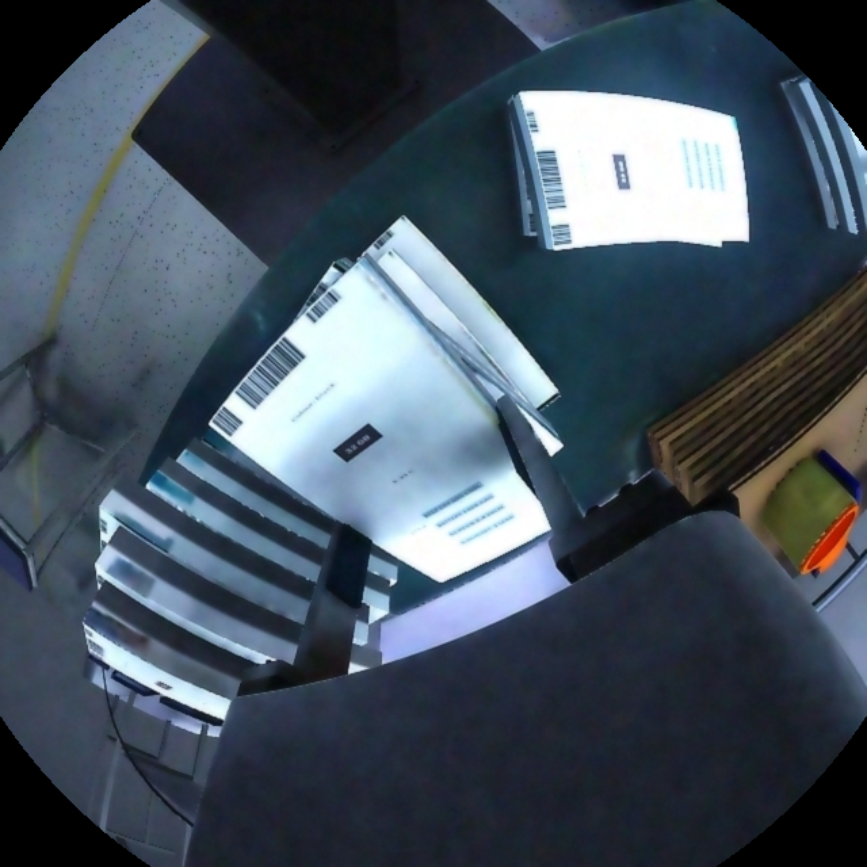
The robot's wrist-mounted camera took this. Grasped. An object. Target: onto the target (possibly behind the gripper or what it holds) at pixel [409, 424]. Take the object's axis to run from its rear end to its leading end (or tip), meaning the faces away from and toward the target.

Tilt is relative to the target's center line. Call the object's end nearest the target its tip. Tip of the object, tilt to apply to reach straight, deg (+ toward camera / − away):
-4°
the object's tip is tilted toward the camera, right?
yes
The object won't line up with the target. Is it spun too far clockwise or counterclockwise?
It's spun 11° too far clockwise.
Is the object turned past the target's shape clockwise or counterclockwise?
clockwise
